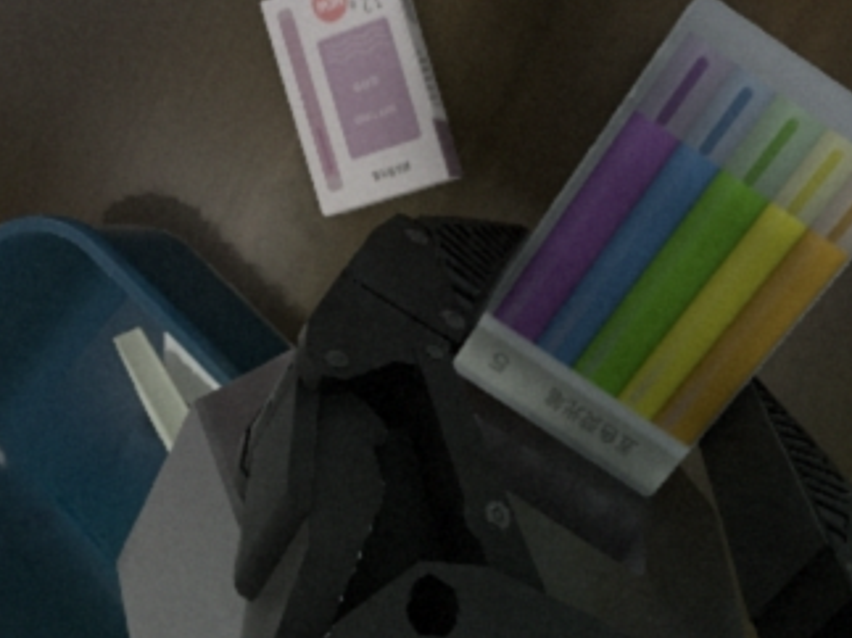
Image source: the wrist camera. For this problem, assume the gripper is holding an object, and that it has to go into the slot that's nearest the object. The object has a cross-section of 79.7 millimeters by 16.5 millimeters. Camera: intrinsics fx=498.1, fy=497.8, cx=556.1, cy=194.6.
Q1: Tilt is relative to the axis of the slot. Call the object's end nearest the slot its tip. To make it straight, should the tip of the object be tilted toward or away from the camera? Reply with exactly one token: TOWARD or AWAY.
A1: TOWARD
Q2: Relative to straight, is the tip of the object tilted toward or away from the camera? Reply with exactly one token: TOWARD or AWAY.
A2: AWAY
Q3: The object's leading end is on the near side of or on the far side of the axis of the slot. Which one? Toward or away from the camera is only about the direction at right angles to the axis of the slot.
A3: far side
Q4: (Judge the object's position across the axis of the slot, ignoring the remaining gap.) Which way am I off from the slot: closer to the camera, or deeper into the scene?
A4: Deeper into the scene.
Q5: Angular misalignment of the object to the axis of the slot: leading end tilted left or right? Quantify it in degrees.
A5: left, 6 degrees
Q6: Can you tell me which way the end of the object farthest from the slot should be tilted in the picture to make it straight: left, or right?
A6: Left
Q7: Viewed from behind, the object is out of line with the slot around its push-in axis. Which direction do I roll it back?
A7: Clockwise
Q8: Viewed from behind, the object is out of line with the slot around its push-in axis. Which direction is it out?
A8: Counterclockwise
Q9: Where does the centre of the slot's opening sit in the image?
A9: [515, 466]
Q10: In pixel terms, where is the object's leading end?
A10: [549, 420]
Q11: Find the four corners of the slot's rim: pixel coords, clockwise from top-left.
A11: [376, 406], [410, 373], [643, 521], [645, 580]
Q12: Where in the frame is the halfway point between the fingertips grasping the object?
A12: [613, 316]
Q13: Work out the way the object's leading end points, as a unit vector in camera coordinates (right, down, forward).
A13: [-0.55, 0.81, 0.19]
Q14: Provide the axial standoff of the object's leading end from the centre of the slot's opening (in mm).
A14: 5.5 mm
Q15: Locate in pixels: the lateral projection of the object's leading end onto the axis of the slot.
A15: [524, 451]
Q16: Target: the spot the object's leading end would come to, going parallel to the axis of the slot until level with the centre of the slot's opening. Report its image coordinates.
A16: [541, 433]
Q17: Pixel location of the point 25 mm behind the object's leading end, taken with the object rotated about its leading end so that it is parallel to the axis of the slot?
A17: [585, 358]
